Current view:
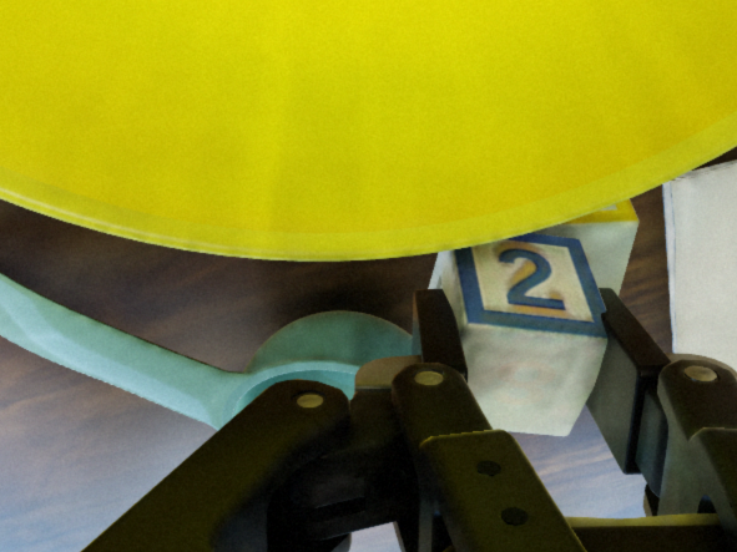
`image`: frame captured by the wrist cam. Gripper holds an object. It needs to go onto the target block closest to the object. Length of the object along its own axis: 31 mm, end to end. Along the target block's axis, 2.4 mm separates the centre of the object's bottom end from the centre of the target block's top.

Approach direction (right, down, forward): [-0.05, -0.68, 0.73]
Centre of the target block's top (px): (563, 273)
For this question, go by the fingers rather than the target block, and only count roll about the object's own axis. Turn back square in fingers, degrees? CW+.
-9°
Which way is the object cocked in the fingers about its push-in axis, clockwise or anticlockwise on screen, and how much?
clockwise, 9°
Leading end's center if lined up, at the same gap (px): (565, 280)
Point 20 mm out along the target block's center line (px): (583, 340)
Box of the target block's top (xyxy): [493, 220, 641, 320]
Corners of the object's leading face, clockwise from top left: (446, 219), (582, 235), (539, 333), (417, 321)
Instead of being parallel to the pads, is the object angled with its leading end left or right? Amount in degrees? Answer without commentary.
0 deg
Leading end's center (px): (496, 280)
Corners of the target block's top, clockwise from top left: (503, 227), (641, 220), (616, 314), (493, 320)
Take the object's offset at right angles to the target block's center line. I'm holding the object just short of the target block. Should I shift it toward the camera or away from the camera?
I should shift it away from the camera.
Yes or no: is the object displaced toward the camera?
Yes
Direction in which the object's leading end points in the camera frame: [-0.03, -0.65, 0.76]
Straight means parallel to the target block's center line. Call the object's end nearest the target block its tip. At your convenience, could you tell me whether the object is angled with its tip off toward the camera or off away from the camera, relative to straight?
Away
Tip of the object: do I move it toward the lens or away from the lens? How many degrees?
Toward the lens, 3°
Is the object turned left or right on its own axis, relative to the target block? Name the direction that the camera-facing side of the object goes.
Right
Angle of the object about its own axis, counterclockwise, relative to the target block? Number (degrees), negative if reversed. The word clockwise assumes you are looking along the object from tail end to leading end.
-11
